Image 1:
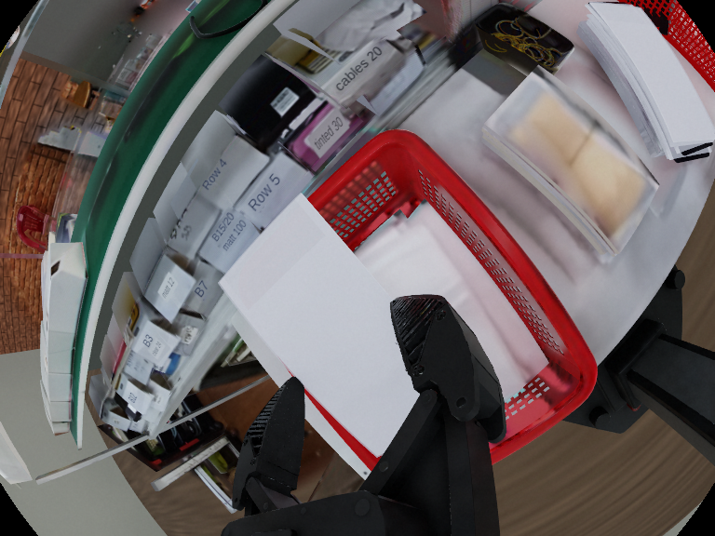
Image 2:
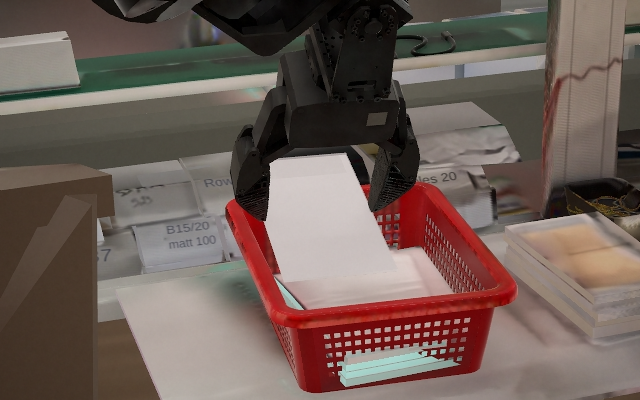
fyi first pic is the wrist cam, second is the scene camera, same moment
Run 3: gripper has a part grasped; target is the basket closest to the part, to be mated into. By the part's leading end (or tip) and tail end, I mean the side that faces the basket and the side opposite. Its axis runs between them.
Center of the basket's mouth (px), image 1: (409, 337)
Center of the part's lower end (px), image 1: (342, 345)
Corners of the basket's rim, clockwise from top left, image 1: (245, 283), (395, 135), (591, 382), (407, 493)
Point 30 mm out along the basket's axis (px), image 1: (400, 350)
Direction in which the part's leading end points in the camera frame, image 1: [0.19, -0.15, 0.97]
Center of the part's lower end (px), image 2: (316, 214)
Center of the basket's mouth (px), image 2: (363, 242)
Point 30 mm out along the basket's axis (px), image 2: (362, 207)
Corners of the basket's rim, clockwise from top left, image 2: (238, 203), (422, 184), (507, 286), (290, 312)
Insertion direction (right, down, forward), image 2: [0.02, 0.93, 0.37]
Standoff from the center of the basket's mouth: 19 mm
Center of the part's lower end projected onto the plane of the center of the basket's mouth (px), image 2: (317, 235)
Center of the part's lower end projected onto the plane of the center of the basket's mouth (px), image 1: (352, 338)
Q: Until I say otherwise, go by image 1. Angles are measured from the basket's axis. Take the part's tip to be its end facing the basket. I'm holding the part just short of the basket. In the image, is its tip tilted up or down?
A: Up
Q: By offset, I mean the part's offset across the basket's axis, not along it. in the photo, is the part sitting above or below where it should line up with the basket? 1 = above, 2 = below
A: 2
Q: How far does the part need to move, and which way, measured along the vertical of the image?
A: 3 mm toward the top
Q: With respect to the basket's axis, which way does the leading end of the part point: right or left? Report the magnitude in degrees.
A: Left, 8°
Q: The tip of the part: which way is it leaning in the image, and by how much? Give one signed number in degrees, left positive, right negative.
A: 8°
